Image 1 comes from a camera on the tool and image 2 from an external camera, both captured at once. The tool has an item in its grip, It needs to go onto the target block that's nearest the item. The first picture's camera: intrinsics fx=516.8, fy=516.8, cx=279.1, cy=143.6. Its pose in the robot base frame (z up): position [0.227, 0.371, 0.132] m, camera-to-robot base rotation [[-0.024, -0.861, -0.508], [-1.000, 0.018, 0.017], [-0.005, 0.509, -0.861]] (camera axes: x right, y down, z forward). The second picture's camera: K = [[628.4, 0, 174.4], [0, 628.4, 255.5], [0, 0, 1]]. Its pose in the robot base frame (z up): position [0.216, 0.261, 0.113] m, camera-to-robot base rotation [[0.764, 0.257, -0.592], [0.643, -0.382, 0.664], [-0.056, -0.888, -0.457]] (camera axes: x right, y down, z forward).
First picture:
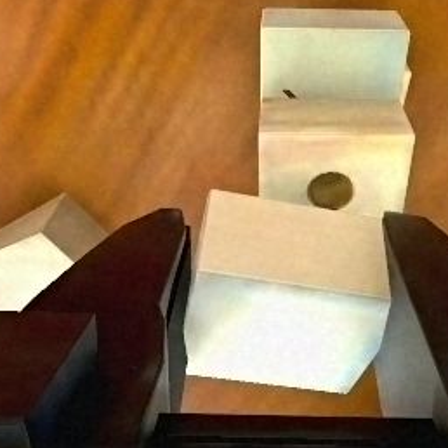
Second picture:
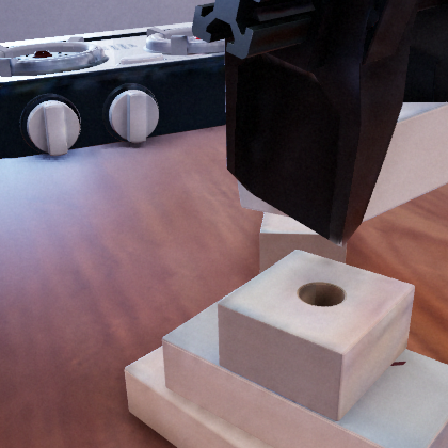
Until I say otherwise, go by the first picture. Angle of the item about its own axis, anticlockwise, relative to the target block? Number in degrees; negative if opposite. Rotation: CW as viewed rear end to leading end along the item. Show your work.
Across its leading end, its midline runs from (197, 245) to (366, 272)
Matched to the target block, that would run from (196, 257) to (371, 260)
So it's rolled about 13° clockwise
Answer: -13
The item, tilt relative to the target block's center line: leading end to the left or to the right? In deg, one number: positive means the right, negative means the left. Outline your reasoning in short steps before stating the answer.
Leading end at (283, 259)
10 mm back along its center line: (283, 310)
If it were straight, that would be at (283, 303)
The difference has a component of 1.4 px to the left
At about 6.24 px/mm, that's 1.4 / 6.24 = 0.2 mm
Its rear end leans asin(0.2 / 10) = 1° that way, so its leading end points to the right
Answer: 1
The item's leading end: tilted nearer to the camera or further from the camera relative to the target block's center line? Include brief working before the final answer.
If it were straight, the item would be seen about 43° from end-on
It's seen about 53° from end-on
Its rear end leans 53 - 43 = 10° further from the camera, so its leading end points nearer to the camera
Answer: nearer
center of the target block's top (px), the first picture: (332, 194)
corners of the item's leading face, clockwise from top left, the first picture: (209, 186), (397, 219), (341, 315), (186, 292)
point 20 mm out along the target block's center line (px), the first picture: (342, 263)
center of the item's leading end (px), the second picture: (343, 195)
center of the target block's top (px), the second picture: (316, 293)
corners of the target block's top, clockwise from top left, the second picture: (215, 302), (296, 248), (417, 284), (344, 354)
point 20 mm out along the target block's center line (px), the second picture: (321, 203)
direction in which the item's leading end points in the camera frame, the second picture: [0.18, 0.92, 0.34]
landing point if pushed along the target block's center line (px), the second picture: (337, 273)
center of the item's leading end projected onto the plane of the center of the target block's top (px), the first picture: (283, 197)
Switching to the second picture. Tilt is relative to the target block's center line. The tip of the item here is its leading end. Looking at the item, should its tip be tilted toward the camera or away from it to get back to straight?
away
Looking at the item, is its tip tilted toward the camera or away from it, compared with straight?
toward
